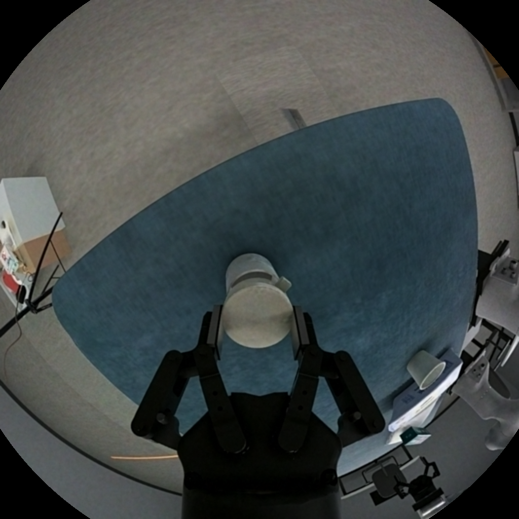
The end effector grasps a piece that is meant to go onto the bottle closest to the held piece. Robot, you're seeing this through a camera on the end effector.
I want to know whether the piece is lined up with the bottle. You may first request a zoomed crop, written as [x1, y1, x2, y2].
[190, 250, 300, 360]
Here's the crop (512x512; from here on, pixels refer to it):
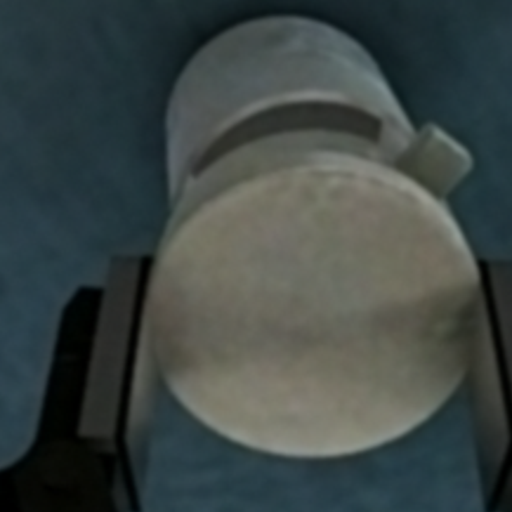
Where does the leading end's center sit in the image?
(311, 270)
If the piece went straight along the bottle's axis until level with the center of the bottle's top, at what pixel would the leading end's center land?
(307, 254)
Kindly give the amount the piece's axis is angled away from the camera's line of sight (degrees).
28 degrees
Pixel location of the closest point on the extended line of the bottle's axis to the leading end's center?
(311, 233)
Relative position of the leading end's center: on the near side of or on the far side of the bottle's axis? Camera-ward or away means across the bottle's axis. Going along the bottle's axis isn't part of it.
Far side
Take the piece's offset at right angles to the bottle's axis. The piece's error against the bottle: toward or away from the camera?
Away
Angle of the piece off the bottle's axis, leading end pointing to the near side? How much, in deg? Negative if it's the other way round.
-5
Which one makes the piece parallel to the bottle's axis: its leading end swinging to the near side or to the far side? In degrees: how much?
Near side, 5 degrees
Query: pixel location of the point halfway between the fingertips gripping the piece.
(313, 309)
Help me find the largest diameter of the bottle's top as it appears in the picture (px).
271 px
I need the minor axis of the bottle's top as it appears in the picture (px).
237 px
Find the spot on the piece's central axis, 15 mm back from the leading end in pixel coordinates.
(313, 313)
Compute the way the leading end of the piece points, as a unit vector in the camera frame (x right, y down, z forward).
[-0.03, -0.25, 0.97]
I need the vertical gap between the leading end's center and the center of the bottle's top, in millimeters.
6.0 mm
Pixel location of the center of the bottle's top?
(306, 217)
